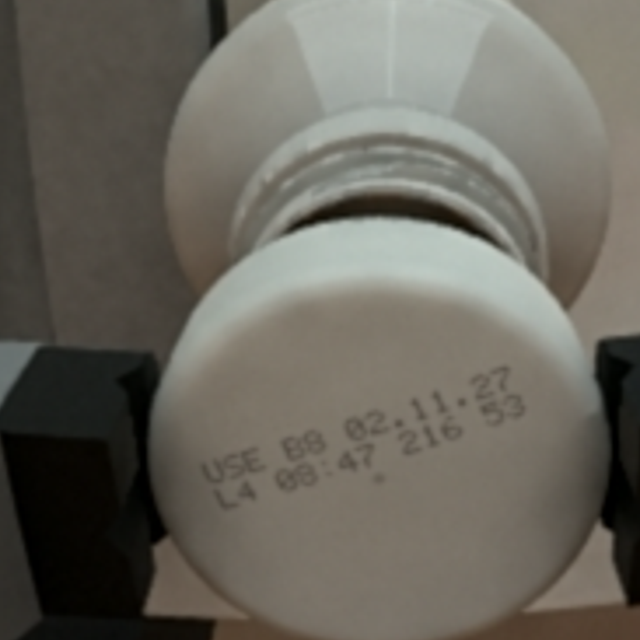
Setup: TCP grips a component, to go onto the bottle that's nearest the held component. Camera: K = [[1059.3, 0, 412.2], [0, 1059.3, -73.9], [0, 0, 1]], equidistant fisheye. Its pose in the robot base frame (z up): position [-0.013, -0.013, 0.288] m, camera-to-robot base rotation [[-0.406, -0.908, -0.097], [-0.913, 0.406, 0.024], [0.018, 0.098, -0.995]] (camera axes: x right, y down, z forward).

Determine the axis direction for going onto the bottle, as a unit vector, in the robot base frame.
[0.00, 0.00, -1.00]
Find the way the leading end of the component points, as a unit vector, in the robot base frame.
[-0.09, 0.05, -0.99]
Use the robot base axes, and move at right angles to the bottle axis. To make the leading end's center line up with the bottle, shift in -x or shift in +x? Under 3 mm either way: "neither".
neither
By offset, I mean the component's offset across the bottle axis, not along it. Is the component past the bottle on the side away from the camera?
No
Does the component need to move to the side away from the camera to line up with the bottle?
Yes
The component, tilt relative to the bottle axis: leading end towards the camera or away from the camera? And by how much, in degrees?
Away, 6 degrees
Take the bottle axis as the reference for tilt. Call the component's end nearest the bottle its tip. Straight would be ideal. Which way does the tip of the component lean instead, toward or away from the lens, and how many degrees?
Away from the lens, 6°
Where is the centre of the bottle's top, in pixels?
[386, 320]
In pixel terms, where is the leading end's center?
[379, 415]
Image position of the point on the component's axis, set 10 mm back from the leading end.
[378, 467]
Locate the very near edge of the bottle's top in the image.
[389, 182]
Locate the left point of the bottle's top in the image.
[237, 315]
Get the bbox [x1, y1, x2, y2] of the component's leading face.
[169, 216, 589, 583]
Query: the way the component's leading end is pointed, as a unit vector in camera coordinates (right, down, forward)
[-0.02, 0.00, 1.00]
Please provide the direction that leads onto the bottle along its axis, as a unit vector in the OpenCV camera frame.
[-0.02, -0.10, 1.00]
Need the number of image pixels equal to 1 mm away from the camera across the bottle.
7.8
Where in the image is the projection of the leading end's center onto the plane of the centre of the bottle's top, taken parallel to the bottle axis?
[381, 305]
